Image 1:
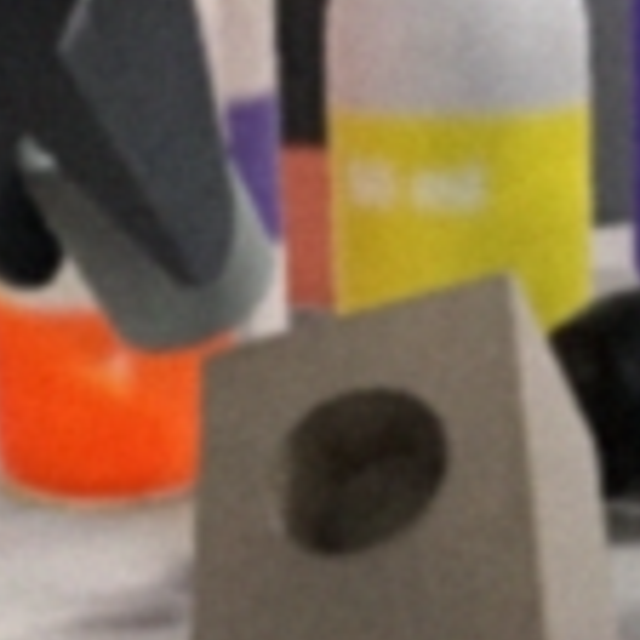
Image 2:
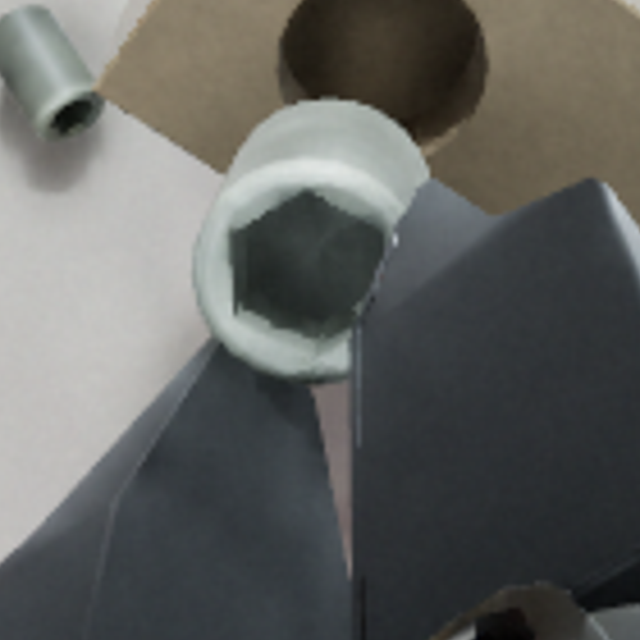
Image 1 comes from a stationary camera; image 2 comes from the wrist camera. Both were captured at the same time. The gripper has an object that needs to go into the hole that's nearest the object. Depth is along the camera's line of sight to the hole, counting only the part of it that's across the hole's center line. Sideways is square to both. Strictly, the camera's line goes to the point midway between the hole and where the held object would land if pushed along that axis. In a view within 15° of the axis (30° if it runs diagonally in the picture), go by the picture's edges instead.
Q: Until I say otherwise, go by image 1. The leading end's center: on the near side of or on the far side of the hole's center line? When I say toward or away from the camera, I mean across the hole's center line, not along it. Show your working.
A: Image 1: leading end at (196,294), hole at (354,468)
Image 2: leading end at (330,196), hole at (382,67)
Let g be the gap along the axis, d the offset away from image 1's camera, and s the offset to the right in image 1
s ≈ -2.6 mm
In image 1 it looks 17.7 mm out along the axis: 0.65 g + 0.76 d + 0.01 s = 17.7
In image 2 it looks -4.4 mm across the axis (right is positive): -0.96 d + 0.27 s = -4.4
Solving: g = 22.8 mm, d = 3.9 mm
Answer: Far side

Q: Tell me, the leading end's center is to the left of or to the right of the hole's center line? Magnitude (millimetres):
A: Left, 2.6 mm

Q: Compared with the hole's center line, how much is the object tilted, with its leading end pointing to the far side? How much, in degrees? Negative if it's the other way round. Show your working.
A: If it were straight, the object would be seen about 48° from end-on
It's seen about 54° from end-on
Its rear end leans 54 - 48 = 6° to the far side, so its leading end points to the near side
Answer: -6
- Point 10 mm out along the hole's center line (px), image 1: (309,401)
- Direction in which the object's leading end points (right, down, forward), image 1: [0.37, 0.64, 0.67]
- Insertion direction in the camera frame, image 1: [0.42, 0.54, 0.73]
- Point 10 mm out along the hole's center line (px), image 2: (386,108)
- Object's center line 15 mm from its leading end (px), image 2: (312,265)
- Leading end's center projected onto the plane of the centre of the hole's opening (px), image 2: (329,90)
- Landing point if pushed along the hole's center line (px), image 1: (310,457)

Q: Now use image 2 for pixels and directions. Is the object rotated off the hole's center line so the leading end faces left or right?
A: Right

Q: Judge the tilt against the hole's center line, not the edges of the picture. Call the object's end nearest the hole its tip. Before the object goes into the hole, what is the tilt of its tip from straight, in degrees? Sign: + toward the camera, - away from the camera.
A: -6°
